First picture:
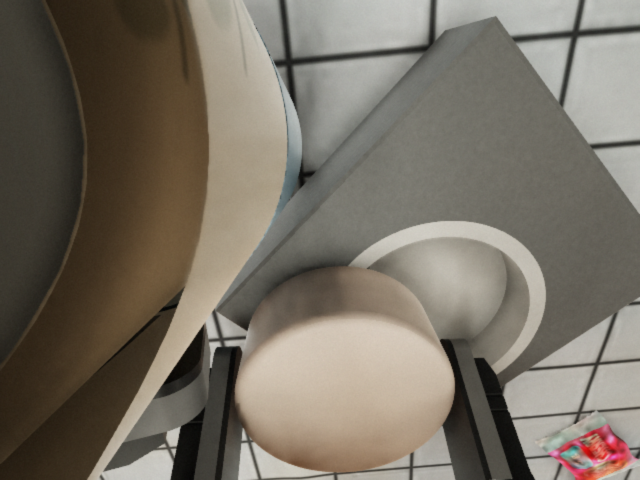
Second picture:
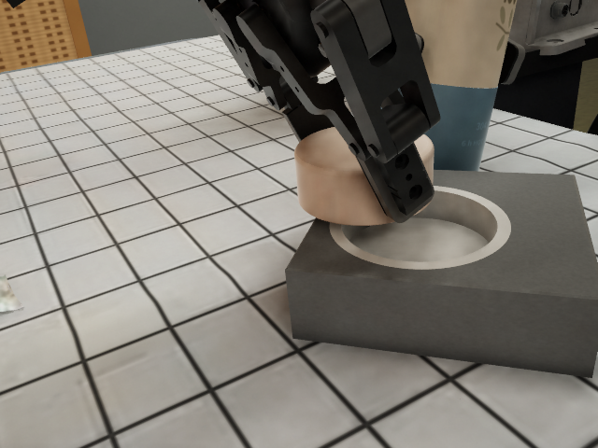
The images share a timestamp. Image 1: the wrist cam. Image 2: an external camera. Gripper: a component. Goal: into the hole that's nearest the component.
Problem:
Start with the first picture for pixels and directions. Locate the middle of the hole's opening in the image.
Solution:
(432, 322)
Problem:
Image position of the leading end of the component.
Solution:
(338, 344)
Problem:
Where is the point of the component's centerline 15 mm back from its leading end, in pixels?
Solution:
(342, 377)
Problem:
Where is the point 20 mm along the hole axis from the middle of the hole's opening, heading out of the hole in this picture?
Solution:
(454, 366)
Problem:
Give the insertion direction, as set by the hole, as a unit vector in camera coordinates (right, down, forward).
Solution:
[-0.03, -0.44, 0.90]
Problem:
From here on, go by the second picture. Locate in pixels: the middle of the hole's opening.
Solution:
(417, 221)
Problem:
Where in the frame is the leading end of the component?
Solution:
(364, 194)
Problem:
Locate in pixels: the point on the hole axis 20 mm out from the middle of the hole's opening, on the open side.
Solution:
(417, 179)
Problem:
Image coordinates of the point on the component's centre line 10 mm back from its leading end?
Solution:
(363, 175)
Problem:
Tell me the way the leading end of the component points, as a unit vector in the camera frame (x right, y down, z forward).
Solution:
[0.08, 0.88, 0.46]
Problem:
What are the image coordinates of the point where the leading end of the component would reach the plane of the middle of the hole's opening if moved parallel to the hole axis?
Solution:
(364, 198)
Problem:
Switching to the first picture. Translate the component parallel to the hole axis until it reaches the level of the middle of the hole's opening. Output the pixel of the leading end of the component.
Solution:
(338, 339)
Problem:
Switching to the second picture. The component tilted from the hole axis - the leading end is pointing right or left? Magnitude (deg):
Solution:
0.6° left
